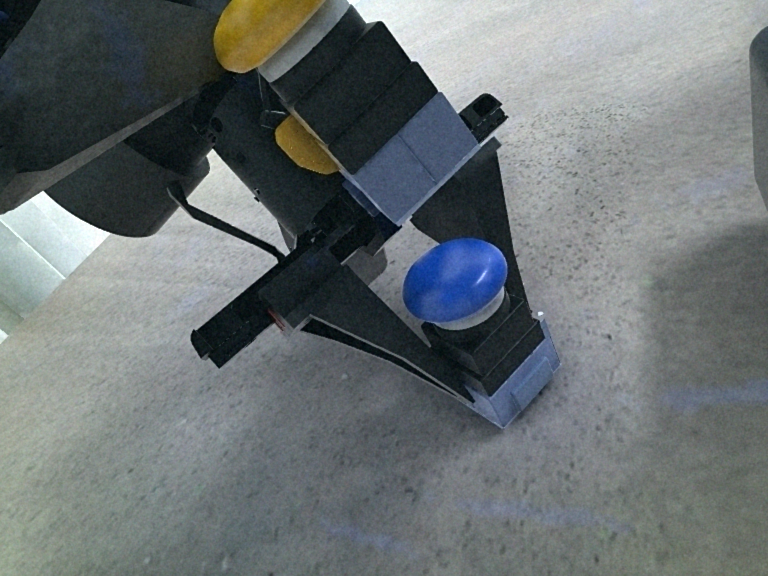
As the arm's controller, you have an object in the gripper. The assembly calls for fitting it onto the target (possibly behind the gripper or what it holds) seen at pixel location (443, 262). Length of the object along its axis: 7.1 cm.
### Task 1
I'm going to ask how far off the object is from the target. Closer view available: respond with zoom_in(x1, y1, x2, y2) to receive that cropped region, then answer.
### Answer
zoom_in(220, 0, 610, 390)
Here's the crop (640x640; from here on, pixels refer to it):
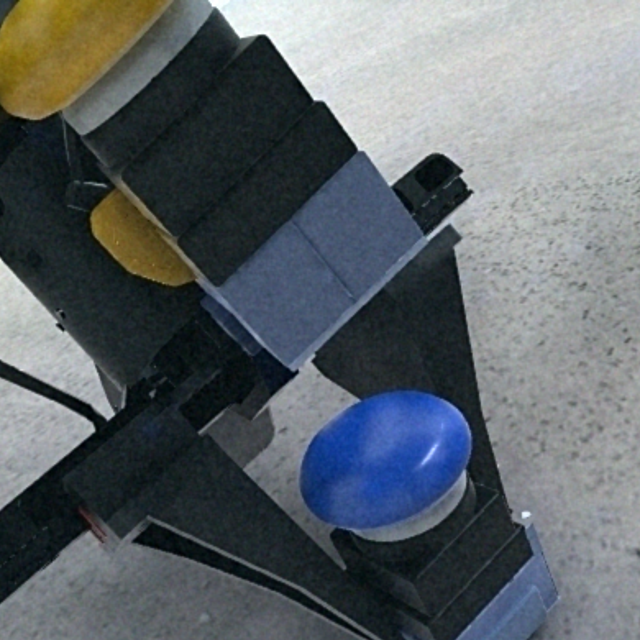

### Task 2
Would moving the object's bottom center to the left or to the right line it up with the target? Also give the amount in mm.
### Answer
left, 3.8 mm

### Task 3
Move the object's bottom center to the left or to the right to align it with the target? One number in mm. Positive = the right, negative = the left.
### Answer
-3.8

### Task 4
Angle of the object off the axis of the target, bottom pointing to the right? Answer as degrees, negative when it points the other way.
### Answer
12

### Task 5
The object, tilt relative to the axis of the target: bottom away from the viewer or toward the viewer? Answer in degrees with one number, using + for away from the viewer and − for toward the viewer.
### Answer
-2

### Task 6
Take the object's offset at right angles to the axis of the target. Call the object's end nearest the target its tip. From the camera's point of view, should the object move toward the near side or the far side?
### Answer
Toward the far side.

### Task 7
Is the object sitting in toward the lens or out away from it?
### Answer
in
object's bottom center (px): (317, 291)
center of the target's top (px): (366, 431)
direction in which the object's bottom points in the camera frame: [0.62, 0.61, 0.49]
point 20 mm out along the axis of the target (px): (331, 361)
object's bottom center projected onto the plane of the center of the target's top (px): (383, 426)
